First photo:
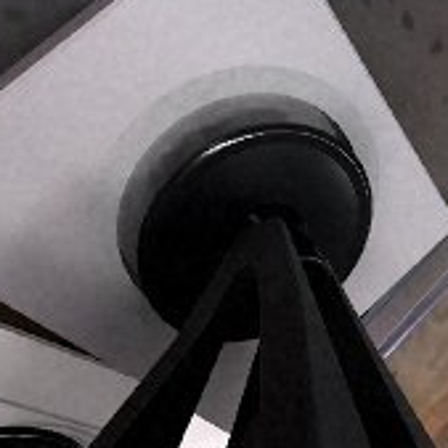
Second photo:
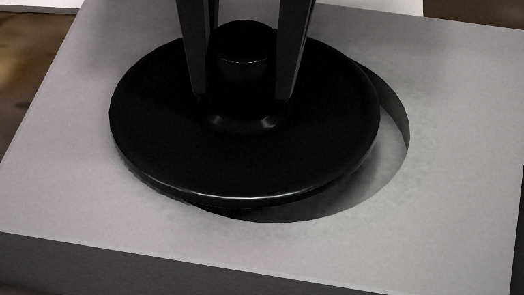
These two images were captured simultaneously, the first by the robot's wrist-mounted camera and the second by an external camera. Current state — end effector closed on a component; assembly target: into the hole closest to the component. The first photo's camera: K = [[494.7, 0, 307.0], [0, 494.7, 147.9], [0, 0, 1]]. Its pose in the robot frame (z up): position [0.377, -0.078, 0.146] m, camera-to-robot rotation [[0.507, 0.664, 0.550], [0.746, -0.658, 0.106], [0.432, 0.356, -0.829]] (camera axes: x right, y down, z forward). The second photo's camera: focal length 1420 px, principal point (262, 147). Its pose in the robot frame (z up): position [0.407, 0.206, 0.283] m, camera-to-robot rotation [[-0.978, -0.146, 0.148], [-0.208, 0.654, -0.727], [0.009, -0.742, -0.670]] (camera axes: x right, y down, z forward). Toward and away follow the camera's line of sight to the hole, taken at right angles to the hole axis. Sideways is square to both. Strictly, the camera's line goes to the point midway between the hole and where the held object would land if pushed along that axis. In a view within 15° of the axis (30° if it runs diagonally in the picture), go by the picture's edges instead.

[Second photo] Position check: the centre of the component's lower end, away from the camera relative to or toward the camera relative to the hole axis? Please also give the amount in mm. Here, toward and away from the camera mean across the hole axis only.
Away, 3.2 mm
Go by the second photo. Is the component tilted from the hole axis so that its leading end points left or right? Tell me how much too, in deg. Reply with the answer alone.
Right, 1 degree
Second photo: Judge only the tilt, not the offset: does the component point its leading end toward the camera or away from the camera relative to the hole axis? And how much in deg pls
Toward, 1 degree
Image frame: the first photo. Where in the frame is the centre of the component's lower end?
(263, 235)
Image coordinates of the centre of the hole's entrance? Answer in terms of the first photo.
(251, 215)
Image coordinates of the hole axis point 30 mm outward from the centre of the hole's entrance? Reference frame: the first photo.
(291, 270)
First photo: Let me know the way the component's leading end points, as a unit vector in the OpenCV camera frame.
[-0.43, -0.37, 0.82]
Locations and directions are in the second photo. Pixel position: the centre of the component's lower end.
(244, 116)
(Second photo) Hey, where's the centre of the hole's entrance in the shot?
(273, 126)
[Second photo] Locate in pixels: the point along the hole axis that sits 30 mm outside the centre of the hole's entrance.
(274, 41)
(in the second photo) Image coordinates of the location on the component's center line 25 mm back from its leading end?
(244, 45)
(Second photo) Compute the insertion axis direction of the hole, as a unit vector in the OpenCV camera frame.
[-0.01, 0.74, 0.67]
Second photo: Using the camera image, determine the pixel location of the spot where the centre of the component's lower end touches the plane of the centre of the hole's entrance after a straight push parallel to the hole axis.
(244, 118)
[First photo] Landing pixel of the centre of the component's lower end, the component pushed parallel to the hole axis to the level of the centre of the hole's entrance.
(262, 234)
